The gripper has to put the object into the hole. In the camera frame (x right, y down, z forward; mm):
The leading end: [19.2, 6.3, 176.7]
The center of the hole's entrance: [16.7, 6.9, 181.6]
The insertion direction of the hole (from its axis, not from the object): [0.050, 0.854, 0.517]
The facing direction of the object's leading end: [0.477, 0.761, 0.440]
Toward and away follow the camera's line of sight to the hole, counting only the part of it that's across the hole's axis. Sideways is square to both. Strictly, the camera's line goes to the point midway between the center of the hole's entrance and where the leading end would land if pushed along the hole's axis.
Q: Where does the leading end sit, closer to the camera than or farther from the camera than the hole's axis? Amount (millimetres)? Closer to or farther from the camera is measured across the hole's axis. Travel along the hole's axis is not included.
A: Closer, 3.7 mm
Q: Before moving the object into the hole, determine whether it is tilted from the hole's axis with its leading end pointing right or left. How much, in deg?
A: Right, 26°
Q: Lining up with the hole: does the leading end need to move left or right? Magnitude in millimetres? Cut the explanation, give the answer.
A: Left, 3.0 mm
